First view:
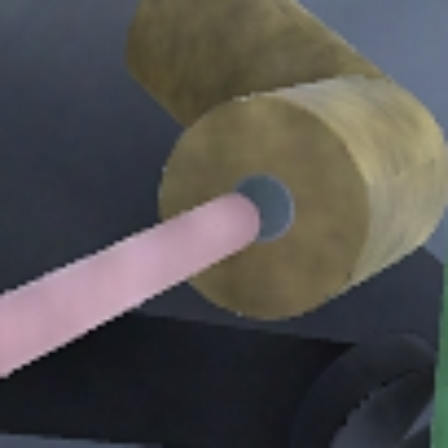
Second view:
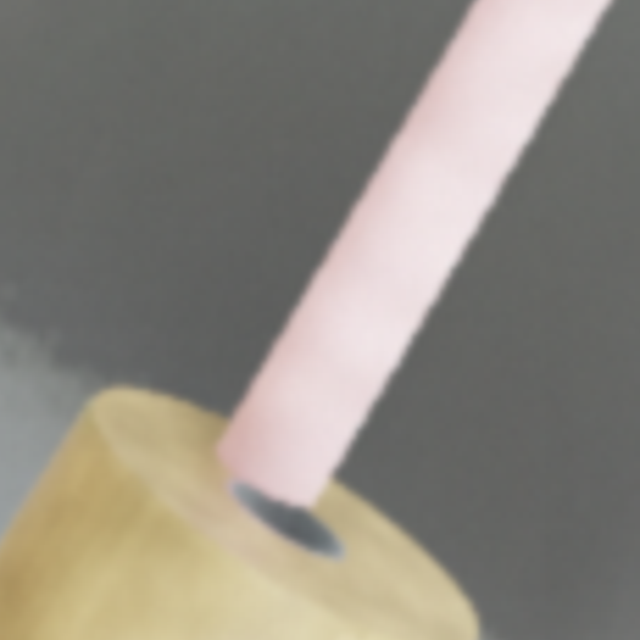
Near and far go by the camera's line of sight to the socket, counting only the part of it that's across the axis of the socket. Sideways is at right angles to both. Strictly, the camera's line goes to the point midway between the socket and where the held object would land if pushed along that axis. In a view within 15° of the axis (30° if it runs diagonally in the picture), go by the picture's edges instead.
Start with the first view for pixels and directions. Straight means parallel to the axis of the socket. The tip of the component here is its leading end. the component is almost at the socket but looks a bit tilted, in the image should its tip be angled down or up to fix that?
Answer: its tip should be angled down.

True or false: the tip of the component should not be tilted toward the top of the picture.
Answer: True

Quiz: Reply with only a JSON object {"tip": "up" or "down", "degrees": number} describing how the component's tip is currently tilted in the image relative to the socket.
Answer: {"tip": "up", "degrees": 2}

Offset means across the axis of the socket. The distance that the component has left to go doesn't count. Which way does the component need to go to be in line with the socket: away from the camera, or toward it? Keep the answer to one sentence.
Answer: It needs to go toward the camera.
